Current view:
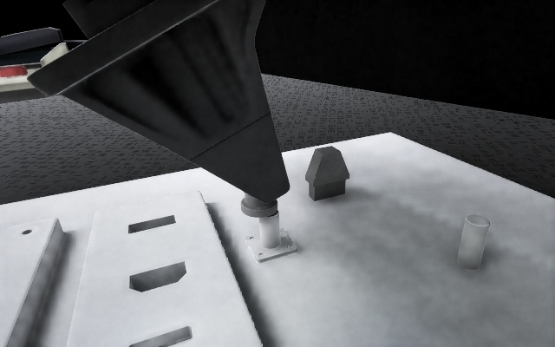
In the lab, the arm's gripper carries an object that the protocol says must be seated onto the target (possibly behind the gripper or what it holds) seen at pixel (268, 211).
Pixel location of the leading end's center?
[259, 208]
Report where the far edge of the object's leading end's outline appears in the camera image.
[258, 200]
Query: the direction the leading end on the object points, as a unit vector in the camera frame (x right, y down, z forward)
[-0.01, 0.92, 0.39]
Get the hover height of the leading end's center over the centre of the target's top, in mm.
2.1 mm
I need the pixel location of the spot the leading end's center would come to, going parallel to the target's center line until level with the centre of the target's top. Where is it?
[259, 213]
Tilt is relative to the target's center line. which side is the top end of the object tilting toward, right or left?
right
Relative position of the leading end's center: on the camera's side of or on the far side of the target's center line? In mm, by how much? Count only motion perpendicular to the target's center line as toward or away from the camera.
Camera's side, 0.7 mm
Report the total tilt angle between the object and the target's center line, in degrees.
4°
